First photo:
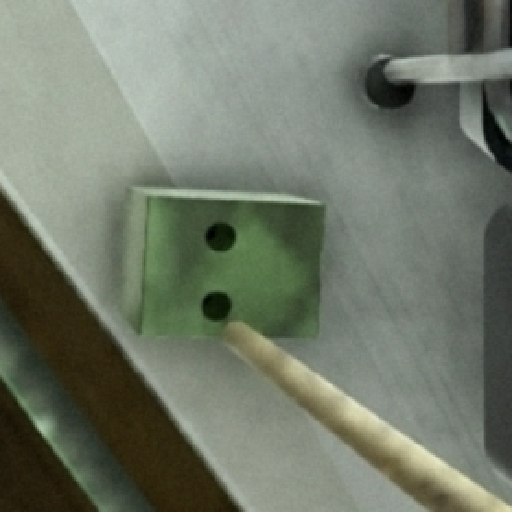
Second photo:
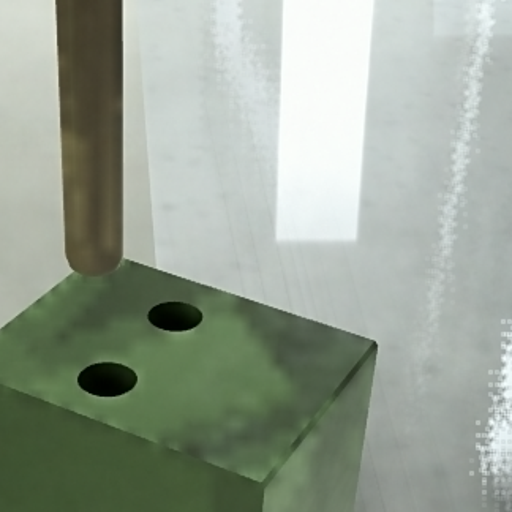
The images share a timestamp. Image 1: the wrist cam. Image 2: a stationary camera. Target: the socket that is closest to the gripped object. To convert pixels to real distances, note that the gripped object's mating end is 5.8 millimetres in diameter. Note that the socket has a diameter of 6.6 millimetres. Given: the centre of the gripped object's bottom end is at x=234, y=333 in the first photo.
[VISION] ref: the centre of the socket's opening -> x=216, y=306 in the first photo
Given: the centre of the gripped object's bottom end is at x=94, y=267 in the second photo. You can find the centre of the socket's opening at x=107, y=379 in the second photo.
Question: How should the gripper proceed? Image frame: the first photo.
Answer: Move the gripped object 0.9 mm left and 3.8 mm toward the top of the picture. Then guide it straight in.

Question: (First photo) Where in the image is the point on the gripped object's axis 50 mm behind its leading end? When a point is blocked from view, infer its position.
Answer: x=287, y=372

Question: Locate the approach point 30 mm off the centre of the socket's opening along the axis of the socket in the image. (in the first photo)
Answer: x=241, y=324

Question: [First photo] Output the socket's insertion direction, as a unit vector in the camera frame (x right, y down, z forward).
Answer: [-0.33, -0.04, 0.94]

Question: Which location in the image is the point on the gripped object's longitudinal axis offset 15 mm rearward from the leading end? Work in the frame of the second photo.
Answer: x=92, y=128

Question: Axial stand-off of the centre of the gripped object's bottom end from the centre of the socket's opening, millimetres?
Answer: 16.8 mm

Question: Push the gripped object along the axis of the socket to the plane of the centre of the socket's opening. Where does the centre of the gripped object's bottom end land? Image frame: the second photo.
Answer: x=98, y=399

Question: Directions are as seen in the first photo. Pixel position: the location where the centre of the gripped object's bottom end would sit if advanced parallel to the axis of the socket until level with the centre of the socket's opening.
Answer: x=220, y=323

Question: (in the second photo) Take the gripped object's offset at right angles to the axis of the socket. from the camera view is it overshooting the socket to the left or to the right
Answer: to the left

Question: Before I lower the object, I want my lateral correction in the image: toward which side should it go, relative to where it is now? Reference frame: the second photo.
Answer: The right.
